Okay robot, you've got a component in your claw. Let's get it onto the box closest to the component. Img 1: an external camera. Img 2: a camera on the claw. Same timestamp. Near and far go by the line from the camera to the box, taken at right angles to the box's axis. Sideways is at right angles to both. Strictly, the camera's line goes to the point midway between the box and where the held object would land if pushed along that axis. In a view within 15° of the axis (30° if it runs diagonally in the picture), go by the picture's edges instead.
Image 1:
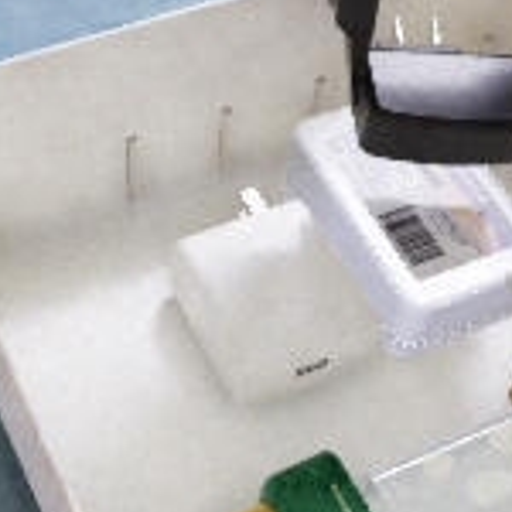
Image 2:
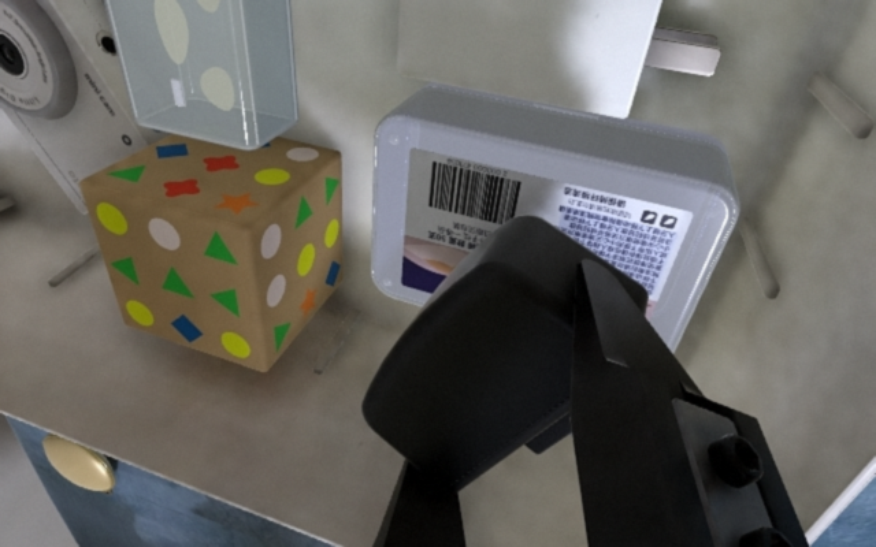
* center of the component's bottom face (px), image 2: [500, 324]
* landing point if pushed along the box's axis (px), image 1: [417, 187]
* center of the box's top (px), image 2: [525, 252]
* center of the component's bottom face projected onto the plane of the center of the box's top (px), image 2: [528, 252]
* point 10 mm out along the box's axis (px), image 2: [517, 272]
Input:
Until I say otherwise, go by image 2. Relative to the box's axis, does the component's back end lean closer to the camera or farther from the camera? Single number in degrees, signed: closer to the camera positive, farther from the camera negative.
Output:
+0.9
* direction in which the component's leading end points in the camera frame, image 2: [0.39, -0.50, 0.77]
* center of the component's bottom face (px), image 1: [438, 130]
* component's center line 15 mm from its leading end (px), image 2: [477, 367]
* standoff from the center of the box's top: 31.5 mm
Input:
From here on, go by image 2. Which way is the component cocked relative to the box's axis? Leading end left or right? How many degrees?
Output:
4.5 degrees right
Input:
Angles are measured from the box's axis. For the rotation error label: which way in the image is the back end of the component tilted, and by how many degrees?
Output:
Left, 4.5°
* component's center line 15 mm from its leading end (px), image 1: [450, 103]
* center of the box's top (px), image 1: [418, 189]
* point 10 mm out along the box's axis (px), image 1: [425, 171]
